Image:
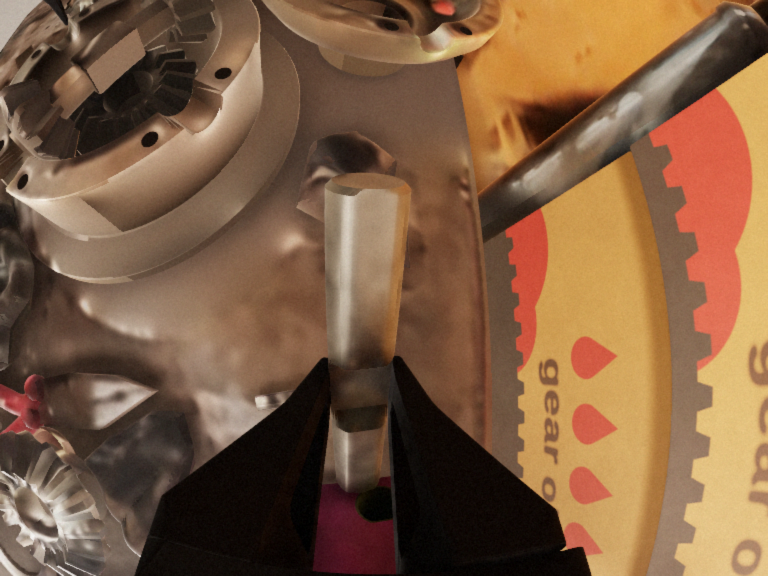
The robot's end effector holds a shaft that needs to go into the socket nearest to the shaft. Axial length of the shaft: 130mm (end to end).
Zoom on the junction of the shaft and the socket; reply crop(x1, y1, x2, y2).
crop(270, 280, 530, 540)
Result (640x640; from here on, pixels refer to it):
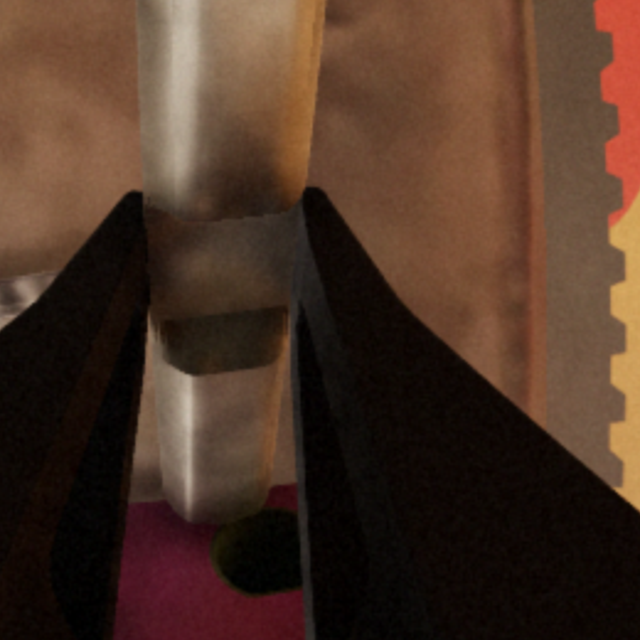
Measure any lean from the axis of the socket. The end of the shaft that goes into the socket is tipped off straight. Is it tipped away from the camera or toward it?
away
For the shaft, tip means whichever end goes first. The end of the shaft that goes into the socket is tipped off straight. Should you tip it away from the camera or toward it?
toward
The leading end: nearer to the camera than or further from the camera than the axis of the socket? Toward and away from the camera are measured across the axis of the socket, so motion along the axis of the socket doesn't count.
Further
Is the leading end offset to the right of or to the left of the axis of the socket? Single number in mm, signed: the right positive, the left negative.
-10.9
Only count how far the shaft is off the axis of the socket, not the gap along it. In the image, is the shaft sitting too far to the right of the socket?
No
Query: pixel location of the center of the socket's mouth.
(272, 552)
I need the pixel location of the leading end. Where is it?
(216, 485)
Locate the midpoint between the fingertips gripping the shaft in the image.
(222, 223)
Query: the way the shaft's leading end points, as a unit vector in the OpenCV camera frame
[-0.07, 0.86, 0.51]
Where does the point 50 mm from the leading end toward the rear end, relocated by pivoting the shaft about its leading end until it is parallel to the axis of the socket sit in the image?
(221, 278)
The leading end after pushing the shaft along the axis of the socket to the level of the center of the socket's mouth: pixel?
(215, 497)
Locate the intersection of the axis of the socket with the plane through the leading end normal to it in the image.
(273, 541)
